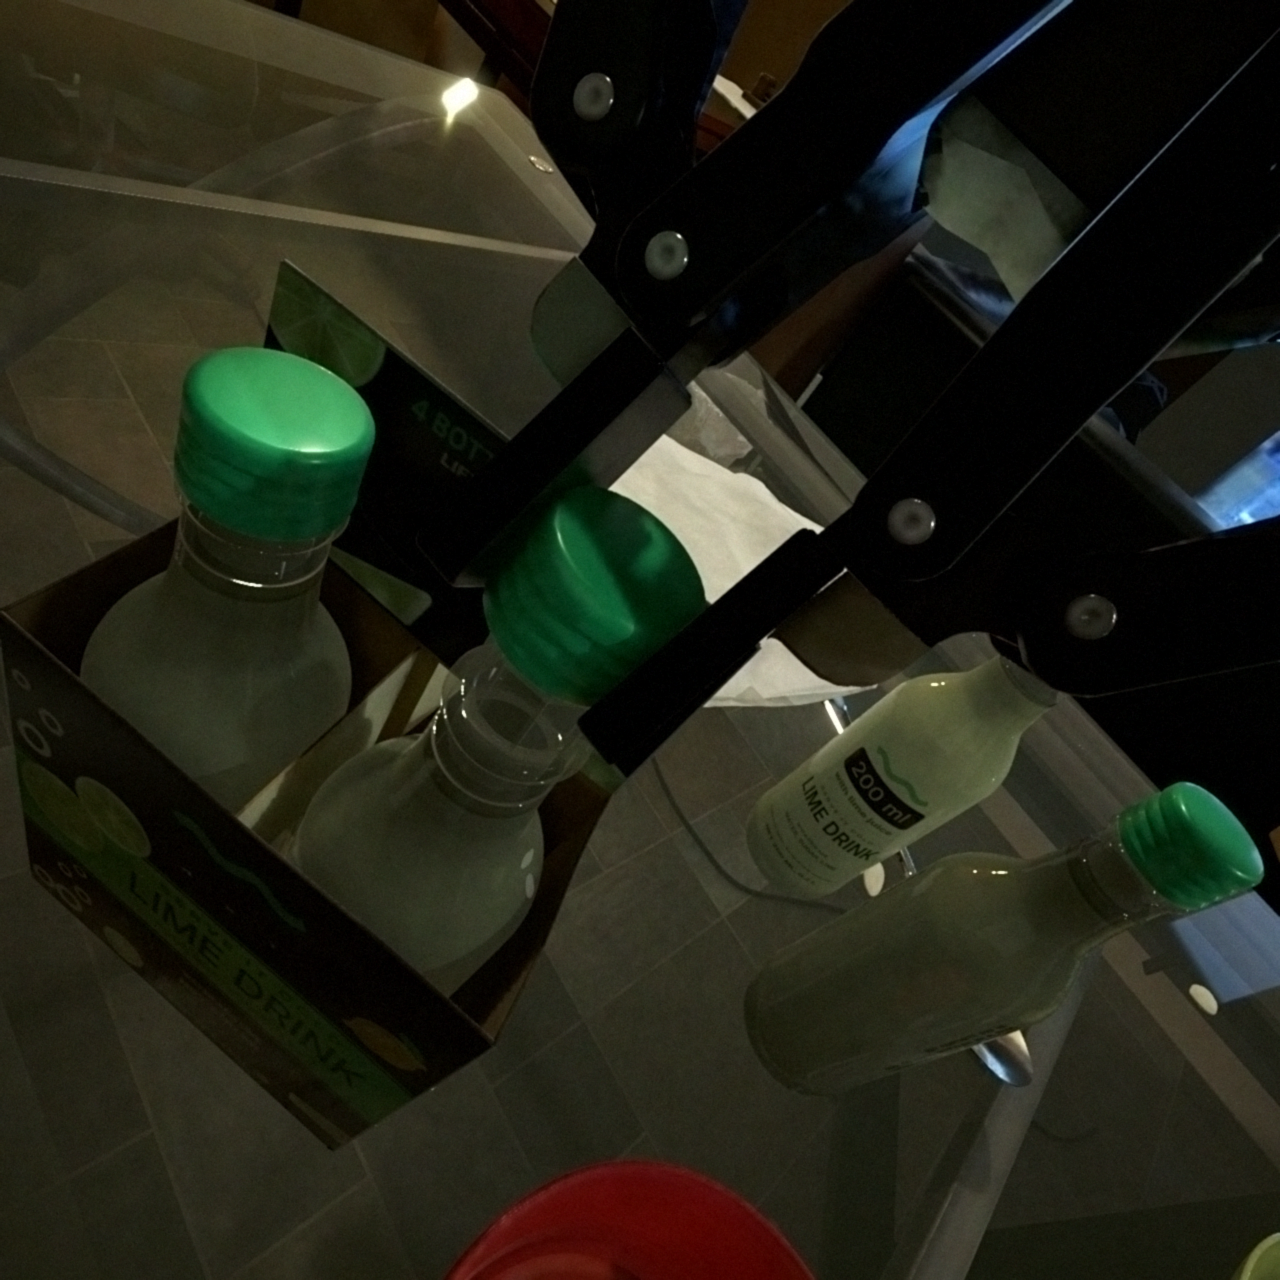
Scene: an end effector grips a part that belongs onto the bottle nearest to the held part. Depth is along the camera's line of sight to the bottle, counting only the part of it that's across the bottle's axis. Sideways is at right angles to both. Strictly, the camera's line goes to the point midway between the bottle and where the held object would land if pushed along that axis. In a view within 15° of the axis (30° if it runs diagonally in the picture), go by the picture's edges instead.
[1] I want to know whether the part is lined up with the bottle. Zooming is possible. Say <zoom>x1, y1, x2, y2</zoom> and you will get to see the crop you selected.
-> <zoom>370, 540, 670, 840</zoom>
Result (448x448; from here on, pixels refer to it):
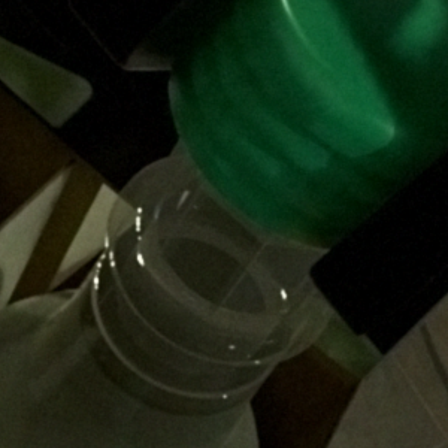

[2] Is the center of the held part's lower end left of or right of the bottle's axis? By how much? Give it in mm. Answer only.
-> 1.5 mm left

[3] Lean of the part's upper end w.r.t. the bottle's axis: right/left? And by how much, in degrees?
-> 7° right

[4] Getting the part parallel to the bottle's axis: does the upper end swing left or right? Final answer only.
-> left
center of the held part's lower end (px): (290, 135)
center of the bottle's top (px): (288, 166)
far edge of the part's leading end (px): (336, 67)
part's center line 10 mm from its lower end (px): (348, 71)
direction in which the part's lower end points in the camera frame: [-0.58, 0.56, 0.60]
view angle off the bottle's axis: 46°
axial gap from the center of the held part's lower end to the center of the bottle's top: 4.1 mm
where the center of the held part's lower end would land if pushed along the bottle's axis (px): (272, 161)
